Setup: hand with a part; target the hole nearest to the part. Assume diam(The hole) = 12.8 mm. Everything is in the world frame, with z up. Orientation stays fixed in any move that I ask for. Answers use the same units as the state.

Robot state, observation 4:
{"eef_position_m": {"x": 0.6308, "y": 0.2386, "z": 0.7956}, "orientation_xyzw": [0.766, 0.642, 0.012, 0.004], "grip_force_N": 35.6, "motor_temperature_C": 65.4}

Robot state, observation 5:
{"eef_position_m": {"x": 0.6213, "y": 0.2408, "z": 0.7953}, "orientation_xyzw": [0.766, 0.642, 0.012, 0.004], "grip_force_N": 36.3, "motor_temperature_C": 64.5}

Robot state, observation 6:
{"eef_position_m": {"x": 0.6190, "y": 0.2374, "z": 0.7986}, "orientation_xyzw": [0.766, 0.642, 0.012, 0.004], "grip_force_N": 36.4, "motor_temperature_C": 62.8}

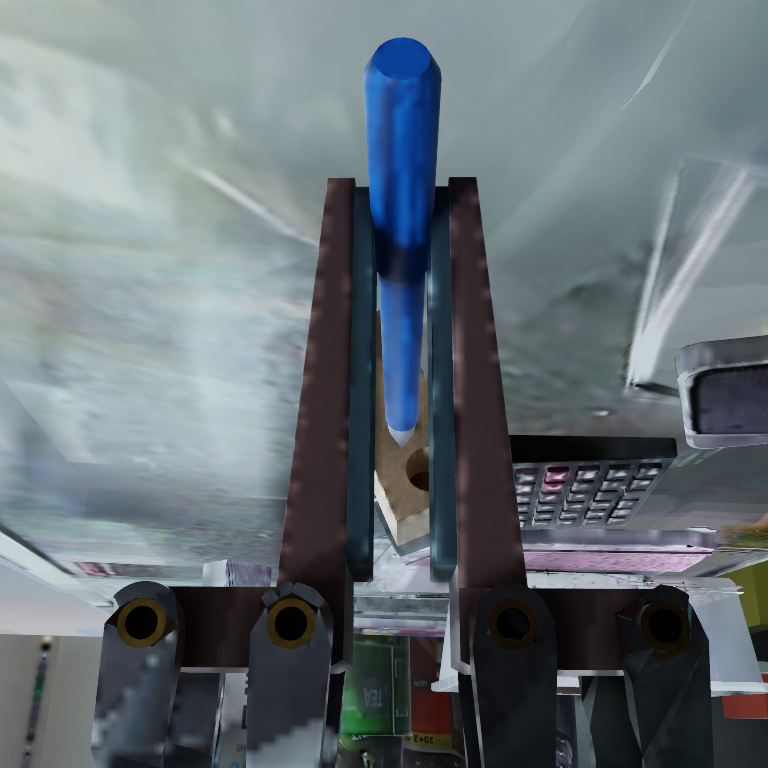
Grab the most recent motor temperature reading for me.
62.8 C
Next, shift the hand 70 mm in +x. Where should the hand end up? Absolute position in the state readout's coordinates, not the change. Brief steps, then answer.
Now at {"x": 0.6190, "y": 0.2374, "z": 0.7986}
Move by {"x": 0.0700, "y": 0.0000, "z": 0.0000}
x: 0.6190 + 0.0700 = 0.6890
y: 0.2374 + 0.0000 = 0.2374
z: 0.7986 + 0.0000 = 0.7986
=> {"x": 0.6890, "y": 0.2374, "z": 0.7986}
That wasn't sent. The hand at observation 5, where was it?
{"x": 0.6213, "y": 0.2408, "z": 0.7953}
